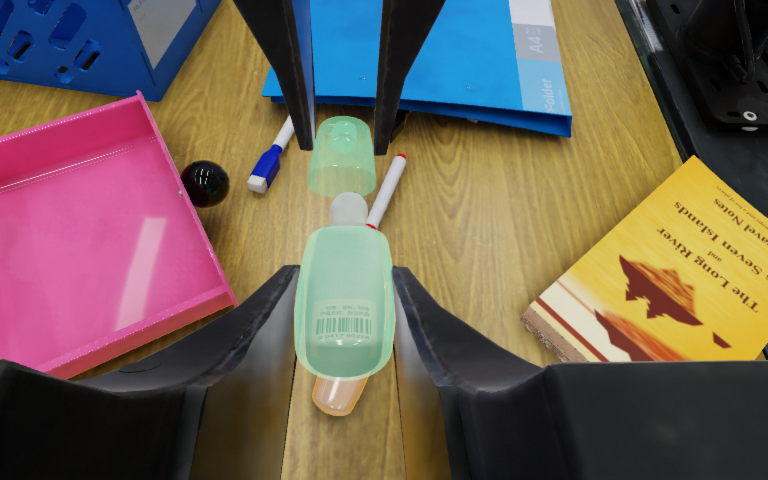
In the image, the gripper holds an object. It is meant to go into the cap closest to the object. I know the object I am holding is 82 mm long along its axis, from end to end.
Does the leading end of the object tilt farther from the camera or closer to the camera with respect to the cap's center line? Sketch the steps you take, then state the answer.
If it were straight, the object would be seen about 39° from end-on
It's seen about 29° from end-on
Its tail end leans 39 - 29 = 10° closer to the camera, so its leading end points farther from the camera
Answer: farther

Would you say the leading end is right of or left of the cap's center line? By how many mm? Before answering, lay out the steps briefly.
Leading end at [350, 192], cap at [341, 182]
Gap along the axis ≈ 1.9 mm
Pushed straight in, it lands at [350, 189]
Its miss has a component of 8.7 px right
Scale that way ≈ 2.74 px/mm
Offset = 8.7 / 2.74 = 3.2 mm
Answer: right, 3.2 mm

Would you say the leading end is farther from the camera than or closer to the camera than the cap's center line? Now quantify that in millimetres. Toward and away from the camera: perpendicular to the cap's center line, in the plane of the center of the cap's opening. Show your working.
Leading end at [350, 192], cap at [341, 182]
Gap along the axis ≈ 1.9 mm
Pushed straight in, it lands at [350, 189]
Its miss has a component of 6.3 px farther from the camera
Scale that way ≈ 2.14 px/mm
Offset = 6.3 / 2.14 = 2.9 mm
Answer: farther, 2.9 mm
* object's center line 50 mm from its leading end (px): [346, 278]
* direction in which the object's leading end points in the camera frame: [-0.04, -0.57, 0.82]
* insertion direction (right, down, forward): [-0.02, -0.71, 0.71]
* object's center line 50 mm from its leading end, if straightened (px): [346, 300]
